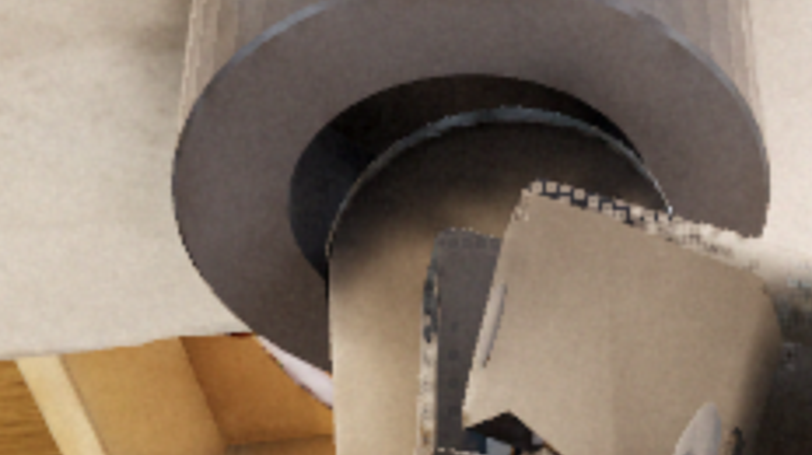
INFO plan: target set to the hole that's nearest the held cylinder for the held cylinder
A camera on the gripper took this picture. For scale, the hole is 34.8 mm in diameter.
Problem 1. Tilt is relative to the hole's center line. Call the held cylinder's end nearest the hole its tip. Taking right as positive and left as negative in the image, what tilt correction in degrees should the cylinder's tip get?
5°
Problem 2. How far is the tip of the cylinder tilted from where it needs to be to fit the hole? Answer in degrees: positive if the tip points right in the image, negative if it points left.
-5°
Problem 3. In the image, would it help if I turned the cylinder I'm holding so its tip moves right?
Yes
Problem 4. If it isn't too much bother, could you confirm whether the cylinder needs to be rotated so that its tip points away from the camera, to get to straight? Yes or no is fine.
No
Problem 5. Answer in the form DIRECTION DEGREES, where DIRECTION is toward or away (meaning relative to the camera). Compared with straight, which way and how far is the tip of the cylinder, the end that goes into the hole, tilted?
away 18
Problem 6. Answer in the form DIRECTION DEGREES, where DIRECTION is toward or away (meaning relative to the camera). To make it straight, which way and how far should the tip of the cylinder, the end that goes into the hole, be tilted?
toward 18
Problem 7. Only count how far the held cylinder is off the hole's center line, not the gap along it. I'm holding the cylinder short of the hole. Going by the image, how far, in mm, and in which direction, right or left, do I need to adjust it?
3.0 mm, left
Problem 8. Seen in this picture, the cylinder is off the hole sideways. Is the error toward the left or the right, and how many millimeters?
Toward the right, 3.0 mm
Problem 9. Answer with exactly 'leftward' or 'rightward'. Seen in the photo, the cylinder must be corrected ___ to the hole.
leftward
